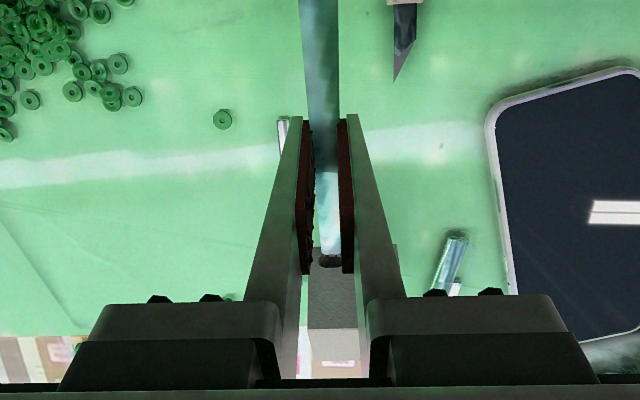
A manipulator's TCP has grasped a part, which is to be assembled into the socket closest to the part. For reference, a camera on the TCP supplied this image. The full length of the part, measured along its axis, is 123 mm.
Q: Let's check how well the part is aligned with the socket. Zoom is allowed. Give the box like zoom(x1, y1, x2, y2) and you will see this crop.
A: zoom(280, 190, 380, 290)
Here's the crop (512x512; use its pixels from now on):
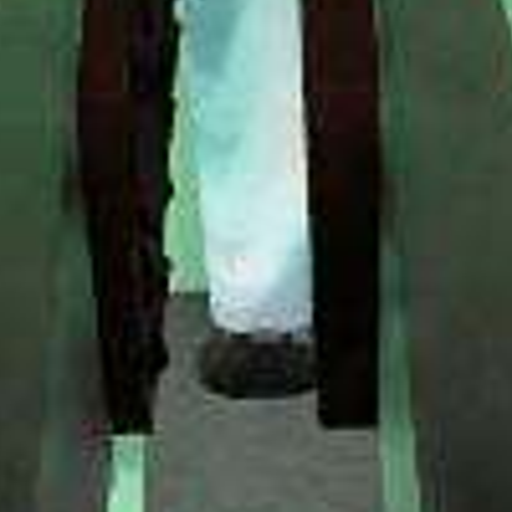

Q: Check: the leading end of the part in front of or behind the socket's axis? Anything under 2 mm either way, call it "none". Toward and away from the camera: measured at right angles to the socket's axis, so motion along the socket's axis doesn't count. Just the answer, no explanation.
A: Behind

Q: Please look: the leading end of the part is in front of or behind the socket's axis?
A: Behind

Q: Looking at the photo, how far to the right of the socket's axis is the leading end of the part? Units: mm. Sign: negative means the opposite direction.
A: 0.4

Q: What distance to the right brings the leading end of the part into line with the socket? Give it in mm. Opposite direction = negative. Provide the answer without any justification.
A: -0.4

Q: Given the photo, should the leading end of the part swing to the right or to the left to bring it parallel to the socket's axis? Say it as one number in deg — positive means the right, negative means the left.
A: 0.5
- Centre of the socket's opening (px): (262, 362)
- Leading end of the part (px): (264, 312)
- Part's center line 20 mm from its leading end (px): (257, 185)
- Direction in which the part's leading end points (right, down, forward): [0.05, 0.60, 0.80]
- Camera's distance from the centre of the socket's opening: 18.1 cm
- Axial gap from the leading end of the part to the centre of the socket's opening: 4.0 mm
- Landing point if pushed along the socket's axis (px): (265, 335)
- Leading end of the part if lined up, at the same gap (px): (260, 339)
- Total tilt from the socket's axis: 0.5 degrees
